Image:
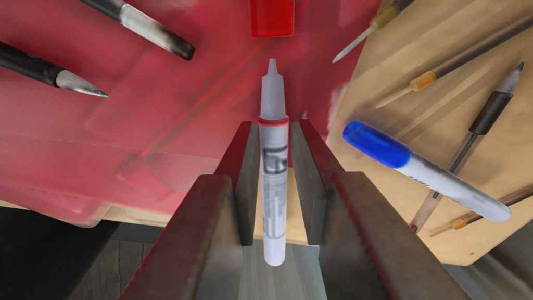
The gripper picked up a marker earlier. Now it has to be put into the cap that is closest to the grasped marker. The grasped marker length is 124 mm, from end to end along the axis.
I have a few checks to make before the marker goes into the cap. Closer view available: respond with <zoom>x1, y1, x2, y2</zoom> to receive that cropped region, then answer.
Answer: <zoom>200, 0, 330, 130</zoom>
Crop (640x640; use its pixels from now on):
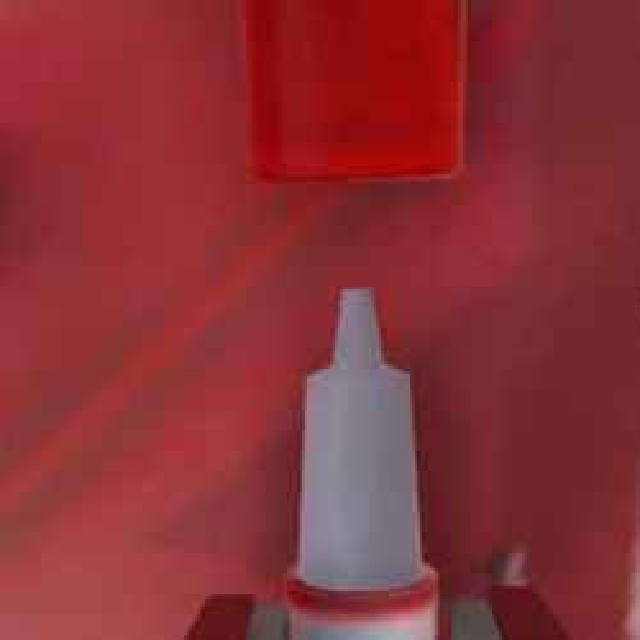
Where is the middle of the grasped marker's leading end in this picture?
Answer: [357, 289]
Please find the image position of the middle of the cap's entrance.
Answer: [356, 181]
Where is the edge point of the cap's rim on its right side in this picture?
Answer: [446, 177]
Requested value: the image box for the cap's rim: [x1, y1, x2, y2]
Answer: [267, 177, 445, 185]
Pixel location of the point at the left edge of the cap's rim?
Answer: [267, 185]
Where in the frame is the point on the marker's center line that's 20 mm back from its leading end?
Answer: [357, 527]
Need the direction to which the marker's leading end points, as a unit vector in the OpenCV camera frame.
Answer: [-0.01, -0.90, -0.43]
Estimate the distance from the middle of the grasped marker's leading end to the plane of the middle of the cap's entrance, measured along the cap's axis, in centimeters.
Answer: 0.8
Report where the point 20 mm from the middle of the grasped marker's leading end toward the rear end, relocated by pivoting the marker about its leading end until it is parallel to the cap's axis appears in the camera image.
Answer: [361, 522]
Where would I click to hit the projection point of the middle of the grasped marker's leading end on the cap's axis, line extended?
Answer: [358, 292]
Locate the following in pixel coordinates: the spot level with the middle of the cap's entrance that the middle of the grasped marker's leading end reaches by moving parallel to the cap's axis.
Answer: [355, 181]
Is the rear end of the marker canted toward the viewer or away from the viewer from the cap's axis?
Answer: toward
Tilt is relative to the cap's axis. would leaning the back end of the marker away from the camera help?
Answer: yes
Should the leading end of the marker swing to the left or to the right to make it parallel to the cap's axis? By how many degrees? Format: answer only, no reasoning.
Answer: 1° left
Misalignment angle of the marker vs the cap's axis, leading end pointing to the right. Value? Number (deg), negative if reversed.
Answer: +1
